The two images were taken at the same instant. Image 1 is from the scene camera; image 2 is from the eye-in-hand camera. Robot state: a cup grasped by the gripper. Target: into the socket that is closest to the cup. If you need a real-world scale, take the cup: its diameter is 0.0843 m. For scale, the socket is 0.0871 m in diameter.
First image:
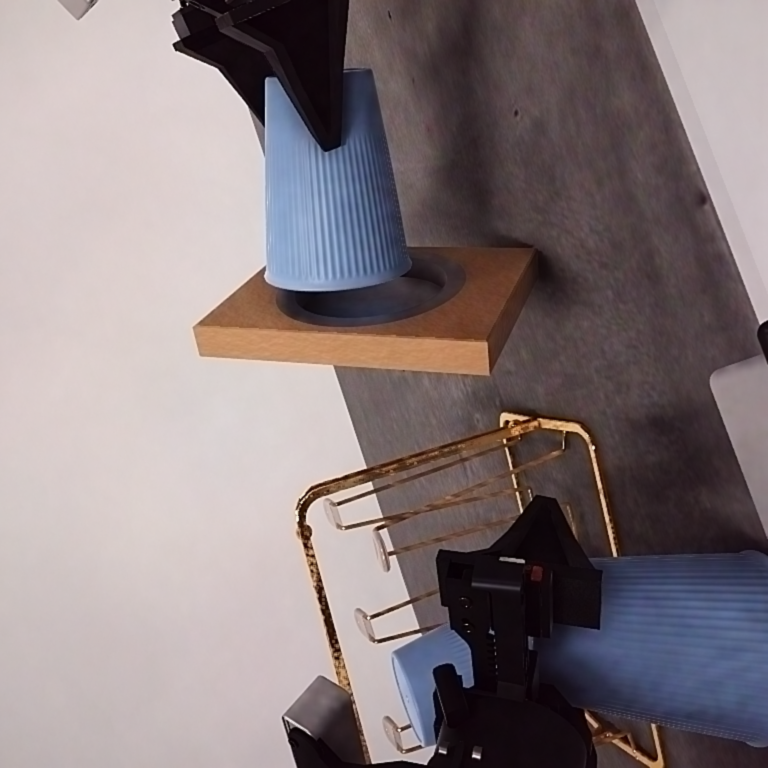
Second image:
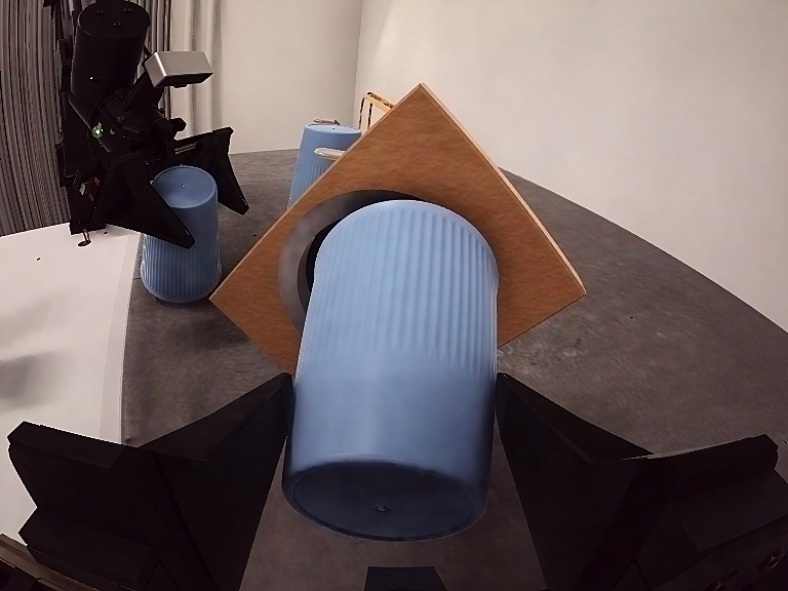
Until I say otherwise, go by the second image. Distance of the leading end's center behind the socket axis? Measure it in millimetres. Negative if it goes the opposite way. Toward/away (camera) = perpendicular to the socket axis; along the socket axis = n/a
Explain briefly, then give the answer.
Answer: The second image: leading end at (405, 284), socket at (380, 296)
The first image: leading end at (338, 270), socket at (370, 284)
Let g be the gap along the axis, d the offset away from the second image's camera, and s the offset to the right in the second image
s ≈ 9.7 mm
In the second image it looks -9.2 mm out along the axis: 0.55 g + 0.84 d - 0.04 s = -9.2
In the first image it looks 10.4 mm out along the axis: 0.93 g + 0.05 d + 0.37 s = 10.4
Solving: g = 8.2 mm, d = -15.8 mm
=> -15.8
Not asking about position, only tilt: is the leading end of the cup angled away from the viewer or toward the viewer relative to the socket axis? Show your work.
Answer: Leading end at (405, 284)
50 mm back along its center line: (397, 363)
If it were straight, that would be at (386, 353)
The difference has a component of 7.1 px away from the viewer
At about 2.11 px/mm, that's 7.1 / 2.11 = 3.4 mm
Its back end leans asin(3.4 / 50) = 4° that way, so its leading end points toward the viewer
=> Toward
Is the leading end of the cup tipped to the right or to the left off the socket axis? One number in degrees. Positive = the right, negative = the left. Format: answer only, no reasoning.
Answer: -6
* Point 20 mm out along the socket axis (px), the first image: (365, 251)
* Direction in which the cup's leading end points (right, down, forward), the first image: [0.07, 0.92, 0.38]
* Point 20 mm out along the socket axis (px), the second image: (371, 319)
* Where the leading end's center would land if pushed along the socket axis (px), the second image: (408, 276)
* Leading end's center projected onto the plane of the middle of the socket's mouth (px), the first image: (340, 283)
